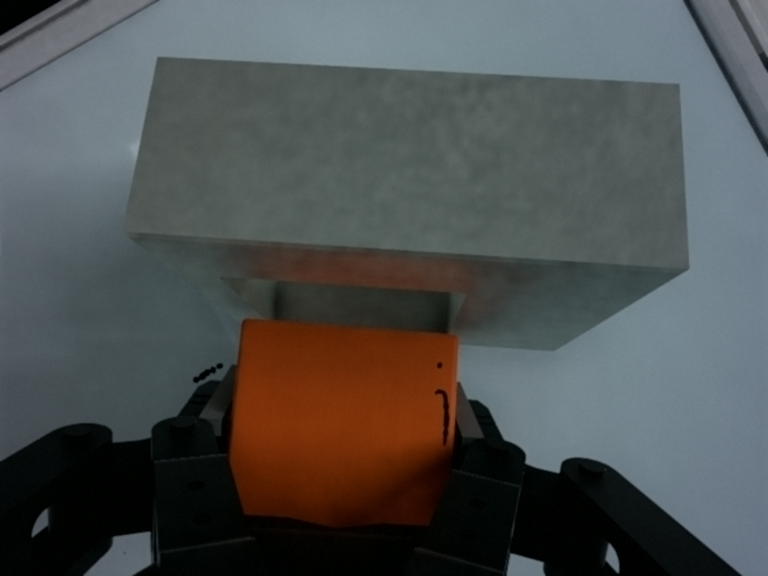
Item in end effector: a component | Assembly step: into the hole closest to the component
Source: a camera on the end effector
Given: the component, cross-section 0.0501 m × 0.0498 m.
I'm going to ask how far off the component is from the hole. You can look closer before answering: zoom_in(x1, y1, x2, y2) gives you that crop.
zoom_in(80, 106, 550, 576)
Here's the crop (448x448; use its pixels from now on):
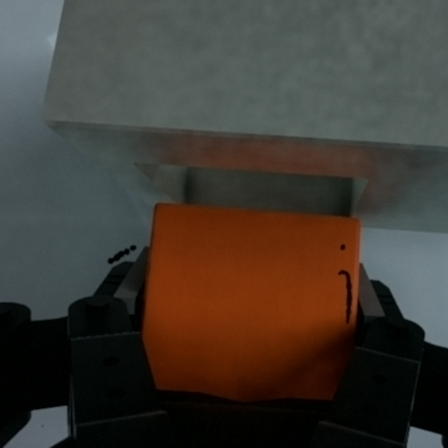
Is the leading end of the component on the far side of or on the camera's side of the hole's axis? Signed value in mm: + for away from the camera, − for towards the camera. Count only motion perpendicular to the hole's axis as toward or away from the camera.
16.0
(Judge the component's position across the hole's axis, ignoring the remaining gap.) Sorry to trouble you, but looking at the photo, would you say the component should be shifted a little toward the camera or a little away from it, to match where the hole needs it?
toward
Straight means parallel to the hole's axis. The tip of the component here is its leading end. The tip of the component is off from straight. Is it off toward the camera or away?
toward
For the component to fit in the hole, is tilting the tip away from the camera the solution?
Yes
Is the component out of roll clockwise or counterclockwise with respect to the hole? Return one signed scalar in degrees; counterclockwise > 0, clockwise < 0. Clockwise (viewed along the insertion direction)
-6
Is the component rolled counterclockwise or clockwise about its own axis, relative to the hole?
Clockwise
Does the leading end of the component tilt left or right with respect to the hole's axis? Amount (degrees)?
1° left
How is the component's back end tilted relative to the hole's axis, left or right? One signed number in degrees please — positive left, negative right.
-1
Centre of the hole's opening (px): [258, 196]
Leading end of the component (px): [257, 218]
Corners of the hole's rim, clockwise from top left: [131, 162], [368, 178], [350, 220], [181, 208]
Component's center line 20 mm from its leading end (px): [251, 290]
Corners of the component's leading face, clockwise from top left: [153, 201], [362, 217], [332, 230], [179, 218]
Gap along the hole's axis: 2.8 mm
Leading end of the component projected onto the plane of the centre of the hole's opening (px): [258, 208]
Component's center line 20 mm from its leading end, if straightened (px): [250, 290]
